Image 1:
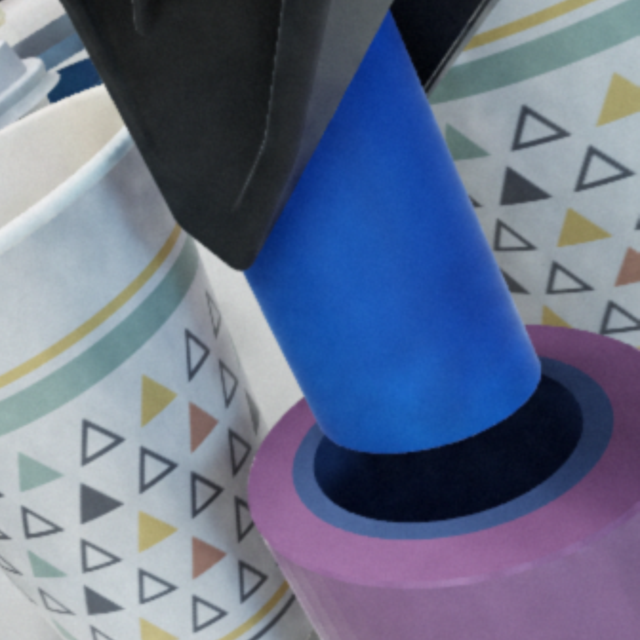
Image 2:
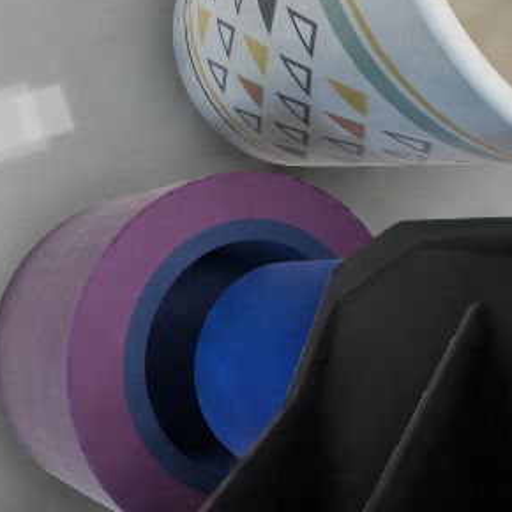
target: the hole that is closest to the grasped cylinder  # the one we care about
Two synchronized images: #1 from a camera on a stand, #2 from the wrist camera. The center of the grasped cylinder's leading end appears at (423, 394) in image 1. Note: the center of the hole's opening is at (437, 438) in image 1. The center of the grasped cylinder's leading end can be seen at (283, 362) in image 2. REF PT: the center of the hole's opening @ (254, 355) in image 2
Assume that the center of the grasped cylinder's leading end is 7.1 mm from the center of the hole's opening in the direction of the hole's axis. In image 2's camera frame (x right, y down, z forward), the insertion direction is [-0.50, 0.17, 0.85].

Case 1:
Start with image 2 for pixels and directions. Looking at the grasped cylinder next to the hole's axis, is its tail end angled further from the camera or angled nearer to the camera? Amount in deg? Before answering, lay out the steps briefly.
If it were straight, the grasped cylinder would be seen about 26° from end-on
It's seen about 30° from end-on
Its tail end leans 30 - 26 = 4° further from the camera, so its leading end points nearer to the camera
Final answer: 4° further
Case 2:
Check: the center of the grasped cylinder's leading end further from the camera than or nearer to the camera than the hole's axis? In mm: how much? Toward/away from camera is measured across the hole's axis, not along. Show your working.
Image 2: leading end at (283, 362), hole at (254, 355)
Image 1: leading end at (423, 394), hole at (437, 438)
Let g be the gap along the axis, d the offset away from image 2's camera, and s the offset downward in image 2
s ≈ 0.5 mm
In image 2 it looks 4.3 mm out along the axis: 0.41 g + 0.91 d = 4.3
In image 1 it looks 6.5 mm out along the axis: 0.81 g + 0.57 d - 0.17 s = 6.5
Solving: g = 7.0 mm, d = 1.6 mm
Final answer: 1.6 mm further
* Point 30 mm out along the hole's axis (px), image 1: (358, 273)
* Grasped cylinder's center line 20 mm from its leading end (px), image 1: (371, 279)
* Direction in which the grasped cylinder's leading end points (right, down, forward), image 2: [-0.56, 0.15, 0.81]
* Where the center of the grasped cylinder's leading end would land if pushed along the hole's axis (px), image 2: (263, 360)
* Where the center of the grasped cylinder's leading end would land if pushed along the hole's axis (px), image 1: (441, 431)
